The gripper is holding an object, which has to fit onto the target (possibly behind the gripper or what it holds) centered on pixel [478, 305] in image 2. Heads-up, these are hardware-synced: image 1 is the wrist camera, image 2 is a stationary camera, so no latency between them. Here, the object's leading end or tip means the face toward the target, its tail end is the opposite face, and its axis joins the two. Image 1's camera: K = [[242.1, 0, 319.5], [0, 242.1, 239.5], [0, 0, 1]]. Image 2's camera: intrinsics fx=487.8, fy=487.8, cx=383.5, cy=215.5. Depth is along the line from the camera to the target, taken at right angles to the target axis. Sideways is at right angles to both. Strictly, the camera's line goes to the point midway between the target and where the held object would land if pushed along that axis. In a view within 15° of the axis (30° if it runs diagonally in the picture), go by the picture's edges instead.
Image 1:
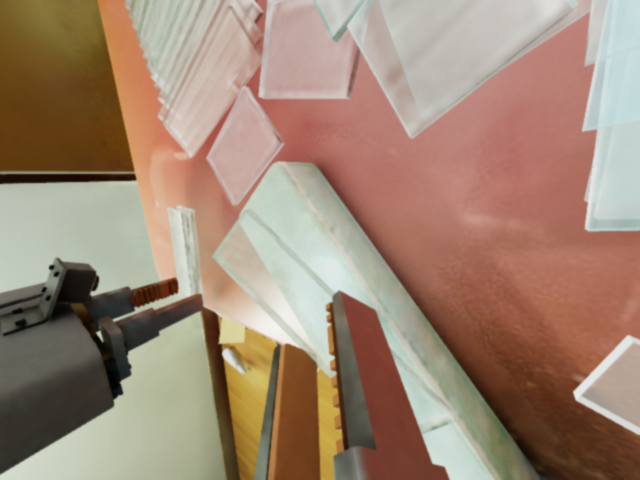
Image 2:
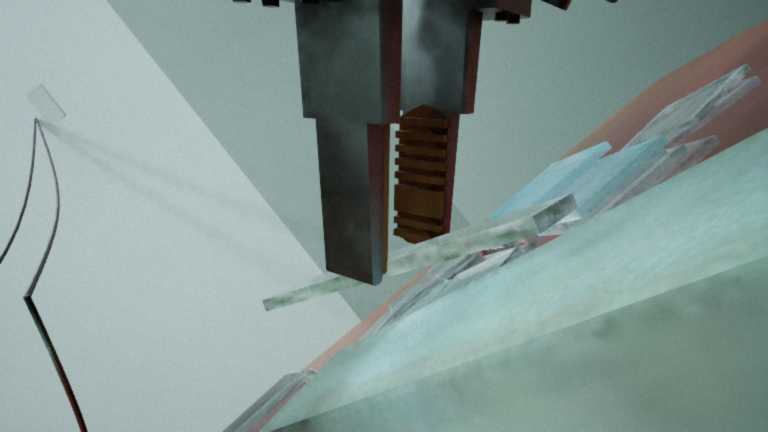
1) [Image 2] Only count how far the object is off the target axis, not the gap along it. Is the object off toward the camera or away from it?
away

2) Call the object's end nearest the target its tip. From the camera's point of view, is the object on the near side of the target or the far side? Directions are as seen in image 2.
The far side.

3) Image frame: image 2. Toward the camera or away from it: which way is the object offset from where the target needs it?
Away

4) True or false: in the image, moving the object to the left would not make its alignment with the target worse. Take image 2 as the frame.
False

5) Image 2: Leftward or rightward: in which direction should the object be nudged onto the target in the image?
Rightward

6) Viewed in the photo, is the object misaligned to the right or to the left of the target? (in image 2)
Left

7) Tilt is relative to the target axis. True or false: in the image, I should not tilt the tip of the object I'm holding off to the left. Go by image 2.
True

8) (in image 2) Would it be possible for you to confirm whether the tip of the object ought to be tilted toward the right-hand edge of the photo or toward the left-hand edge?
It ought to be tilted toward the right-hand edge.
